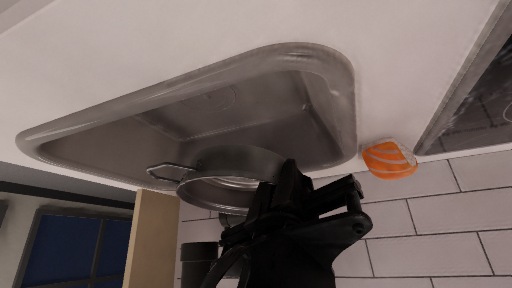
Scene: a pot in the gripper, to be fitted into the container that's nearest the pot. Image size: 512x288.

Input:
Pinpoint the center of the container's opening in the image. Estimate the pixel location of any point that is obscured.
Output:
(207, 159)
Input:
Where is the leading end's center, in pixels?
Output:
(242, 166)
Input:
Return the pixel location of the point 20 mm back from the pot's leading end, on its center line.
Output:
(239, 188)
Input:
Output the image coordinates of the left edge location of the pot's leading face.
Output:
(194, 161)
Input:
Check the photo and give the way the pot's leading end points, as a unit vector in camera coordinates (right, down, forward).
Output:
[0.07, -0.86, 0.50]
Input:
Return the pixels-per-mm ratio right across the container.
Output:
1.2
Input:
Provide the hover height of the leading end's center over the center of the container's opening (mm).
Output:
7
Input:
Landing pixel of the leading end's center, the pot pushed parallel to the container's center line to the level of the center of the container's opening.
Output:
(242, 159)
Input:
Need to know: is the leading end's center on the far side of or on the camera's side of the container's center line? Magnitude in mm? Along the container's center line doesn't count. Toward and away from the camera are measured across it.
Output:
Unclear from this view: probably between 6 mm to the camera's side and 5 mm to the far side. A closer look or another angle would help.
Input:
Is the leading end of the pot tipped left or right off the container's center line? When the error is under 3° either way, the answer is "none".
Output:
Right
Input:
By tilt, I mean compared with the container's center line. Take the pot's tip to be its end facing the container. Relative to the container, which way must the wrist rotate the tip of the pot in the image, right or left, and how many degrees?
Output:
Left, 8 degrees
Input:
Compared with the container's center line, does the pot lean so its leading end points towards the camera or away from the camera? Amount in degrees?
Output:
6° away
